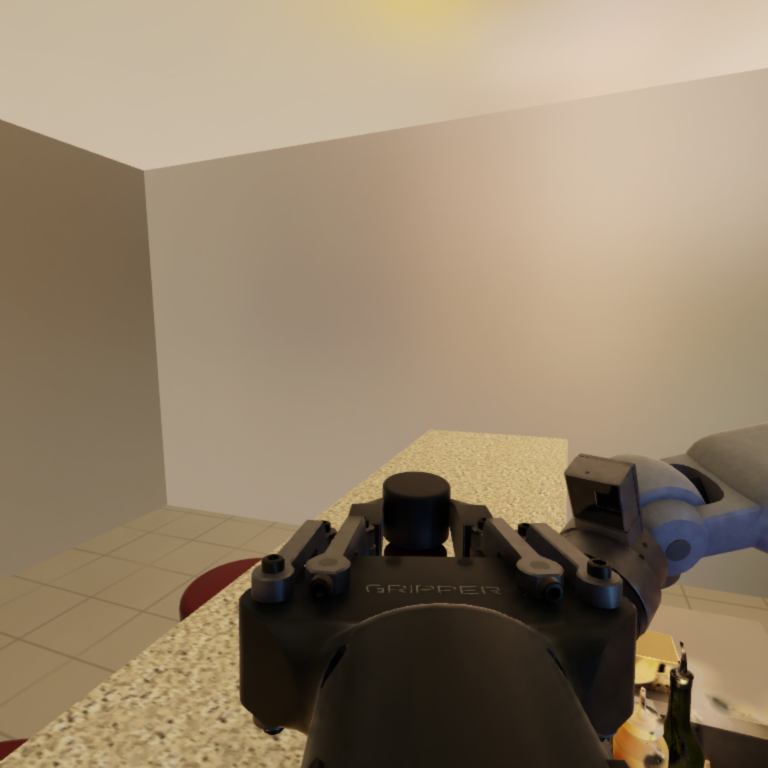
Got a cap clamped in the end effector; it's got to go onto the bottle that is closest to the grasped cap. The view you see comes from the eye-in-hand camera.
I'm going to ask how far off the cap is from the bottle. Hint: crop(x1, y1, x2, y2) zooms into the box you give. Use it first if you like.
crop(310, 450, 470, 610)
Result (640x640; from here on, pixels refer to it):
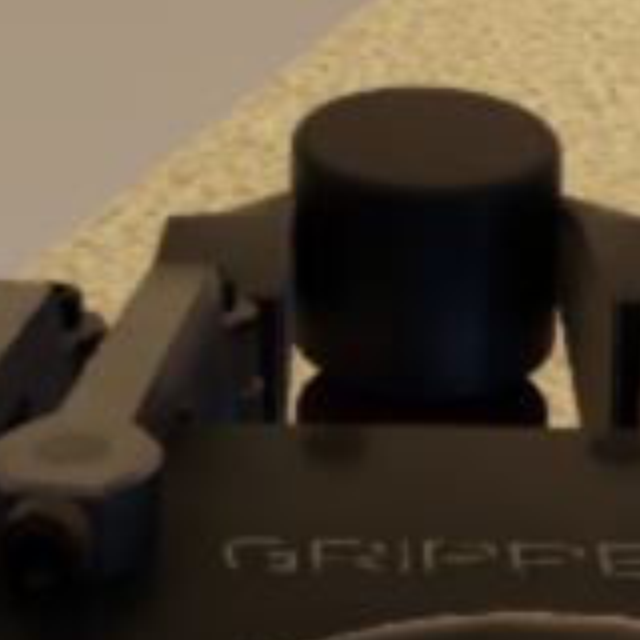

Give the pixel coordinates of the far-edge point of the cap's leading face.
[421, 264]

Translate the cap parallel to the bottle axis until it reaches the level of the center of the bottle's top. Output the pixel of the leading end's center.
[421, 351]

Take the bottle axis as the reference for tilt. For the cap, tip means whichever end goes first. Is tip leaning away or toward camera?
away

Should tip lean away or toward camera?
toward

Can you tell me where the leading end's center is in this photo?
[421, 327]

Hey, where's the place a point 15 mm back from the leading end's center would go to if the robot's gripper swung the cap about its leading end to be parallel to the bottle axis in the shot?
[421, 202]

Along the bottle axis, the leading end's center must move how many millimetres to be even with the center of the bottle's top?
3.0 mm

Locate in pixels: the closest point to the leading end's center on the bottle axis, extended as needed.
[421, 374]

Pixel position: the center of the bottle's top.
[421, 400]

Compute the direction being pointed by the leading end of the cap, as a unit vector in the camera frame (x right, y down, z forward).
[-0.01, 0.98, 0.20]

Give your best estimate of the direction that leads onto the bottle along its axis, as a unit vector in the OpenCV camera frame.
[0.01, 0.99, 0.12]

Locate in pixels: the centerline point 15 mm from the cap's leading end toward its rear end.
[424, 207]

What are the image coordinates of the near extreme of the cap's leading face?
[421, 399]

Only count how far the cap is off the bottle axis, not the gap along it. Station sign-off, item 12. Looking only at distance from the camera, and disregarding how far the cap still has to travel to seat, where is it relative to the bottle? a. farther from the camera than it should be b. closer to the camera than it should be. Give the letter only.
a
